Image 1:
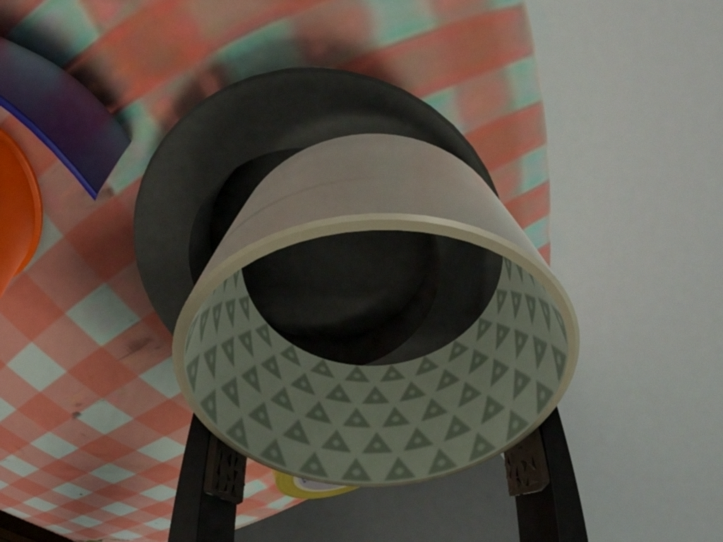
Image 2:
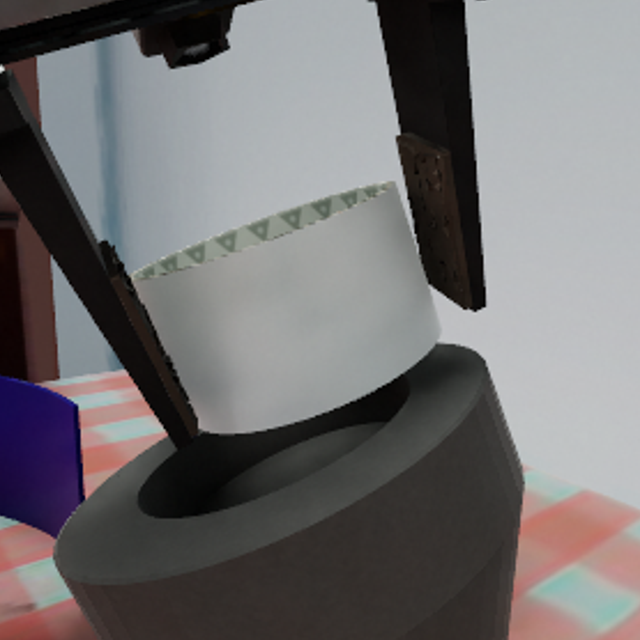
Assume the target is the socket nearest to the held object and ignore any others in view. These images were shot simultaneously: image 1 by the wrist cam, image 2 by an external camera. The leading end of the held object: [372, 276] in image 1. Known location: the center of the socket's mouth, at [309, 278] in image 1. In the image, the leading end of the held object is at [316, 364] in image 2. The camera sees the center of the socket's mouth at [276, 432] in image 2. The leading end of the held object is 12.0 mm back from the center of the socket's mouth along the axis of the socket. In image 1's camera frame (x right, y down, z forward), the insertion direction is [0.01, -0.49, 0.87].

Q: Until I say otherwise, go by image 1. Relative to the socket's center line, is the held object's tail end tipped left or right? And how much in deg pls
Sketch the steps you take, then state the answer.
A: Leading end at [372, 276]
30 mm back along its center line: [376, 354]
If it were straight, that would be at [375, 346]
The difference has a component of 2.4 px right
At about 4.58 px/mm, that's 2.4 / 4.58 = 0.5 mm
Its tail end leans asin(0.5 / 30) = 1° that way, so its leading end points left
So: Right, 1°
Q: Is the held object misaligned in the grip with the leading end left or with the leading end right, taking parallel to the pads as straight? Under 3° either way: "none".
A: none
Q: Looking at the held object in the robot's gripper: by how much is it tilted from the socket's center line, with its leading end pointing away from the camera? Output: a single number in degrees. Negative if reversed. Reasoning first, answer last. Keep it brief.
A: If it were straight, the held object would be seen about 30° from end-on
It's seen about 35° from end-on
Its tail end leans 35 - 30 = 5° away from the camera, so its leading end points toward the camera
So: -5
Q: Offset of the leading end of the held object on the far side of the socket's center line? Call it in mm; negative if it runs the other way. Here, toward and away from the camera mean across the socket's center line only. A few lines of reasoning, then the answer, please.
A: Image 1: leading end at [372, 276], socket at [309, 278]
Image 2: leading end at [316, 364], socket at [276, 432]
Let g be the gap along the axis, d the offset away from image 1's camera, and s the offset to the right in image 1
s ≈ 18.7 mm
In image 1 it looks -4.7 mm out along the axis: 0.52 g + 0.84 d - 0.13 s = -4.7
In image 2 it looks 14.0 mm out along the axis: 0.96 g - 0.29 d - 0.03 s = 14.0
Solving: g = 12.1 mm, d = -10.2 mm
So: -10.2
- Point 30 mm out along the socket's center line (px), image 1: [295, 337]
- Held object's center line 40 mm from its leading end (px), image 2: [267, 241]
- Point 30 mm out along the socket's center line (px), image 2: [234, 340]
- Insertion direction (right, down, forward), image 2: [0.35, 0.90, 0.25]
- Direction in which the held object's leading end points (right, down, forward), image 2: [0.32, 0.89, 0.32]
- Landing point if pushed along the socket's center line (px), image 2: [331, 398]
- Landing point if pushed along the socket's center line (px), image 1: [372, 256]
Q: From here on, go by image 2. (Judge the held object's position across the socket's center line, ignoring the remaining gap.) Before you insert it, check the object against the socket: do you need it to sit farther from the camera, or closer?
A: Closer
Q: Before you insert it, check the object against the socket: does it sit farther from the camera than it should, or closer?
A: Farther
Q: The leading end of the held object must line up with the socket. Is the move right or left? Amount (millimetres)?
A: Left, 19.0 mm
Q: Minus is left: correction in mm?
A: -19.0 mm
